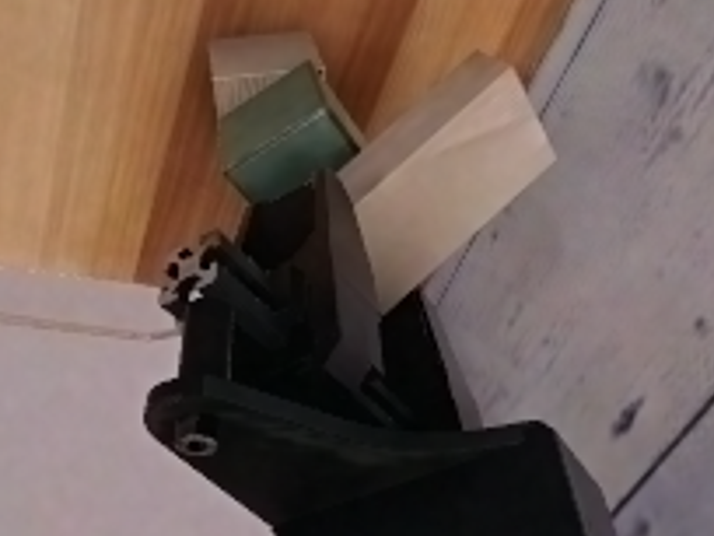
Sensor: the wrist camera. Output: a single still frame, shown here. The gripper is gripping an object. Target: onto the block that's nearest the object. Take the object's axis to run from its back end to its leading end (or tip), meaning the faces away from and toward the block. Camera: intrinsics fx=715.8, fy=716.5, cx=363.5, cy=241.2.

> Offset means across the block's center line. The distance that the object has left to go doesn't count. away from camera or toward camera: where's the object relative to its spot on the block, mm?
away from camera, 6.9 mm
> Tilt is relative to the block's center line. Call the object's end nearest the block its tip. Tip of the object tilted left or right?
Left
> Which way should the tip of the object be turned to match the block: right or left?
Right
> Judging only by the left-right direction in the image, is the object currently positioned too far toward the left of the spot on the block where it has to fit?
No
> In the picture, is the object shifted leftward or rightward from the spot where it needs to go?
It's shifted rightward.
